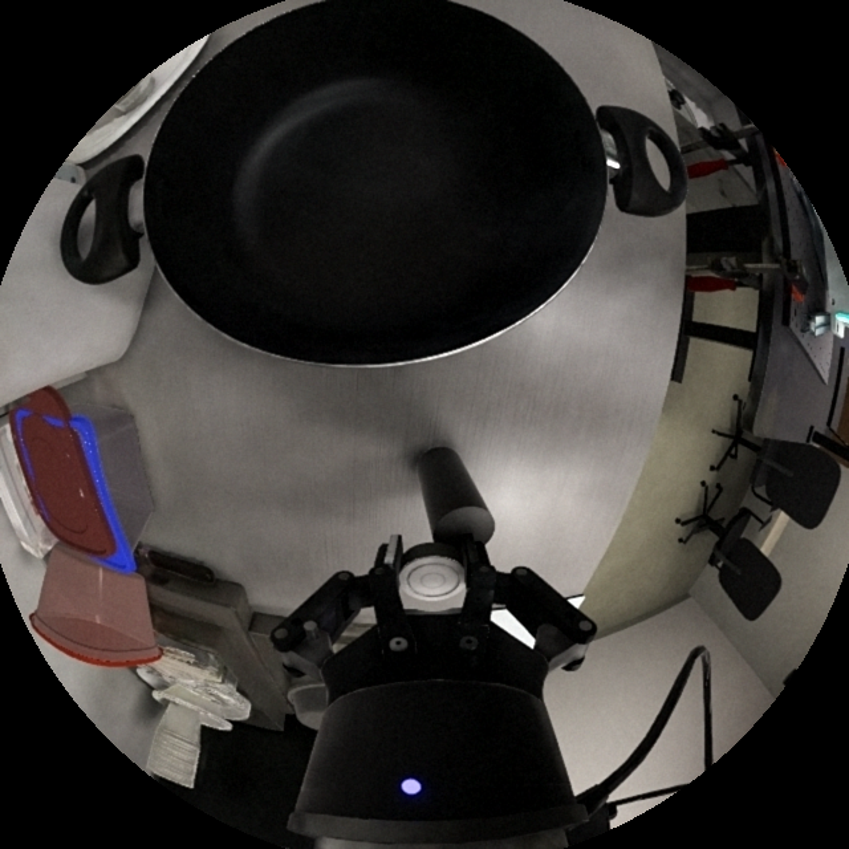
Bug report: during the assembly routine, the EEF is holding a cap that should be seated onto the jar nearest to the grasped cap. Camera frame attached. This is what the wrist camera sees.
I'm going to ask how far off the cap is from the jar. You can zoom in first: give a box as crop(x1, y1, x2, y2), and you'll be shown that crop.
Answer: crop(280, 430, 520, 670)
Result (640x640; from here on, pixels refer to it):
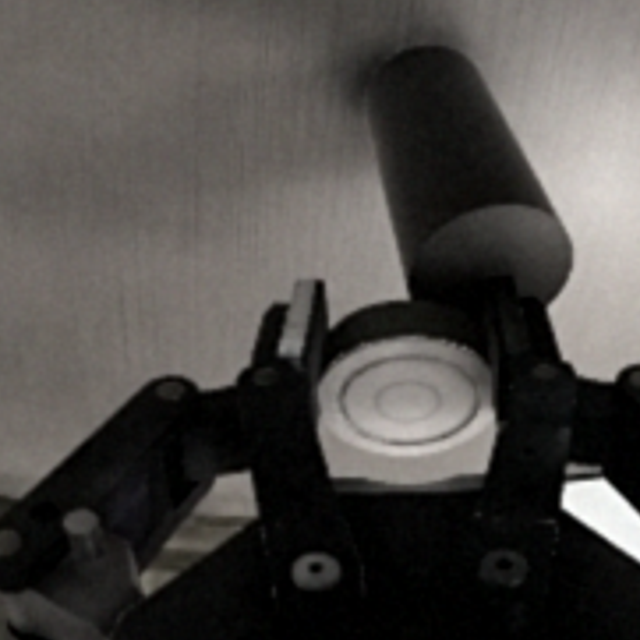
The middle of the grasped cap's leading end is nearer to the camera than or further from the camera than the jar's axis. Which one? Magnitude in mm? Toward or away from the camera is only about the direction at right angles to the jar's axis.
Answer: Further, 10.2 mm
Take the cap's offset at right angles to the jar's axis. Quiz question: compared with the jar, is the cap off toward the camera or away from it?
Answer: Away from it
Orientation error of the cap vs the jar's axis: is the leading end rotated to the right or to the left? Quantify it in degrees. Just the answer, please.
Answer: Right, 7 degrees
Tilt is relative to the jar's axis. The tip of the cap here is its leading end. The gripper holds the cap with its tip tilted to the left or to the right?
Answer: The tip is tilted to the right.
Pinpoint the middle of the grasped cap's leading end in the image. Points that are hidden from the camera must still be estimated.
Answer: [406, 361]
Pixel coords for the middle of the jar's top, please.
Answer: [492, 275]
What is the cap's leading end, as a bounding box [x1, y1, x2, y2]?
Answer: [319, 299, 493, 415]
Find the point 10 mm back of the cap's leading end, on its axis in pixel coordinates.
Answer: [407, 393]
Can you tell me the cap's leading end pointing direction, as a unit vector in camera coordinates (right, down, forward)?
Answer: [-0.01, -0.36, 0.93]
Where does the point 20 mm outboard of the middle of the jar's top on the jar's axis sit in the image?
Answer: [514, 333]
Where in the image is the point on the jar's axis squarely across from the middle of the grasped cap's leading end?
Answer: [503, 302]
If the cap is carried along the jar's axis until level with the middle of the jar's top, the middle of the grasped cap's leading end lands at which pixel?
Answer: [400, 333]
